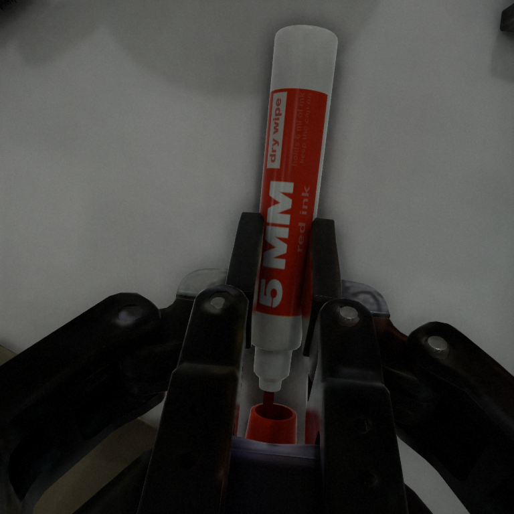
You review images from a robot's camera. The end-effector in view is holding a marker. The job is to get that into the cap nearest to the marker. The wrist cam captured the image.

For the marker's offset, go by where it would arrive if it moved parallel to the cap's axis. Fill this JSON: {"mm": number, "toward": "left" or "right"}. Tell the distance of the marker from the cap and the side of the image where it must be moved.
{"mm": 2.1, "toward": "right"}

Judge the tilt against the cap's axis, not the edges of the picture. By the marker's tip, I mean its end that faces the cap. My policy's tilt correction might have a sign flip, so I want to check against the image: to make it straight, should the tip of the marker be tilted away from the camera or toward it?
The tip should be tilted toward the camera.

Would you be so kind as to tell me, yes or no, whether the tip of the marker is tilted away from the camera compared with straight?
Yes

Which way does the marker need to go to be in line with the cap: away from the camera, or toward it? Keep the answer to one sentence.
It needs to go away from the camera.
